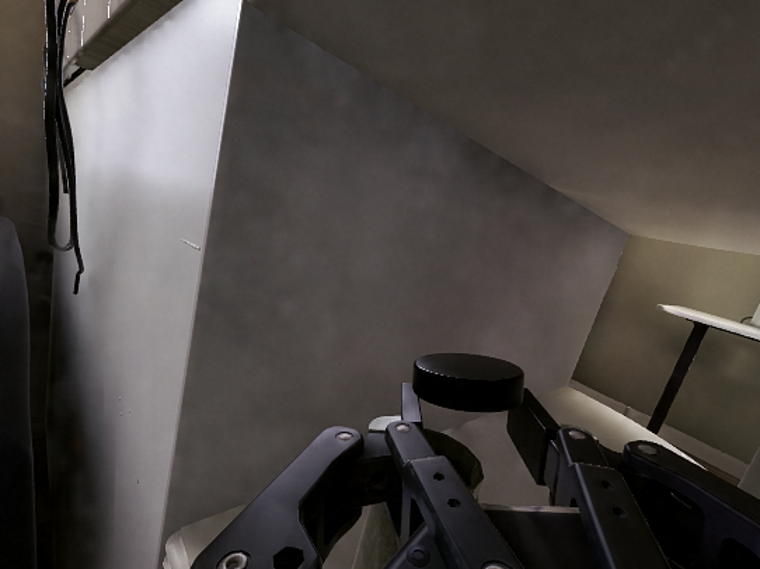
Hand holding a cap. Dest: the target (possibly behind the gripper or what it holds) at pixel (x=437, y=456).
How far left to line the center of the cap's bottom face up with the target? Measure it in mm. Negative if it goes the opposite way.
2.7
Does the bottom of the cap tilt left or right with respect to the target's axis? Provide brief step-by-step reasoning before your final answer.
Bottom at (465, 392)
10 mm back along its center line: (467, 369)
If it were straight, that would be at (472, 371)
The difference has a component of 6.1 px left
At about 2.48 px/mm, that's 6.1 / 2.48 = 2.5 mm
Its tail end leans asin(2.5 / 10) = 14° that way, so its bottom points right
Answer: right
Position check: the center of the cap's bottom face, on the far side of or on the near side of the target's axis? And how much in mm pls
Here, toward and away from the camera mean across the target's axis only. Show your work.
Bottom at (465, 392), target at (437, 456)
Gap along the axis ≈ 27.1 mm
Pushed straight on, it lands at (447, 447)
Its miss has a component of 12.1 px to the far side
Scale that way ≈ 1.27 px/mm
Offset = 12.1 / 1.27 = 9.5 mm
Answer: far side, 9.5 mm
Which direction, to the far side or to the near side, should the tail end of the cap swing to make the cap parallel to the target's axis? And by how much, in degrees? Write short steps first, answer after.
Bottom at (465, 392)
10 mm back along its center line: (467, 369)
If it were straight, that would be at (472, 371)
The difference has a component of 0.5 px to the far side
At about 0.78 px/mm, that's 0.5 / 0.78 = 0.6 mm
Its tail end leans asin(0.6 / 10) = 3° that way, so its bottom points to the near side
Answer: near side, 3°
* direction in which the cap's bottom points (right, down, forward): [-0.04, 1.00, 0.09]
